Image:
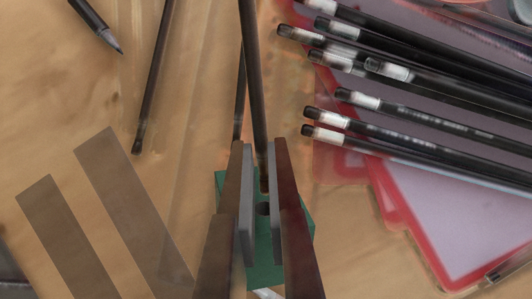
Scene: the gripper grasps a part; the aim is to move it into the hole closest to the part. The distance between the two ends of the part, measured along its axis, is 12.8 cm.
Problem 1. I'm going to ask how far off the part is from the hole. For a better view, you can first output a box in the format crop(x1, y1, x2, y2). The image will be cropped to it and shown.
crop(210, 110, 320, 220)
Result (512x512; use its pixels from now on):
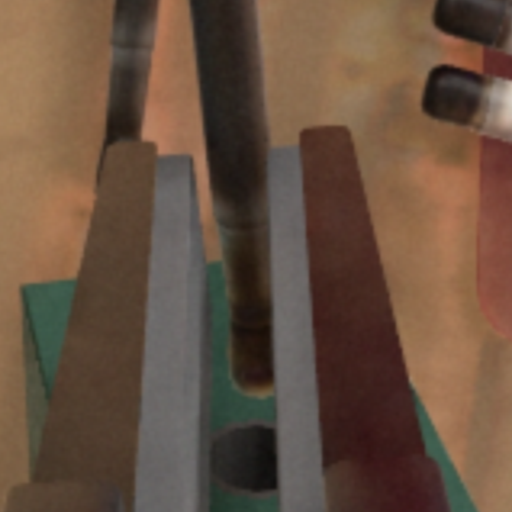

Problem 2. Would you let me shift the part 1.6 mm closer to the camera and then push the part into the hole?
No. Tilt the part's tail end 6° right, pivoting on its leading end. Then make that move, and push it straight in.

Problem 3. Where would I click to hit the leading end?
(262,377)

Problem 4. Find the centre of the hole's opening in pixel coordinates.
(257,457)

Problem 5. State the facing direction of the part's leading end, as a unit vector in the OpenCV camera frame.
[0.08, 0.83, 0.55]

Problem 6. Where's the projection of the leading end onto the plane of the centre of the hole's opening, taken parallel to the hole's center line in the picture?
(259,447)

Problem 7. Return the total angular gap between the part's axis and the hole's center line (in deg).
7°
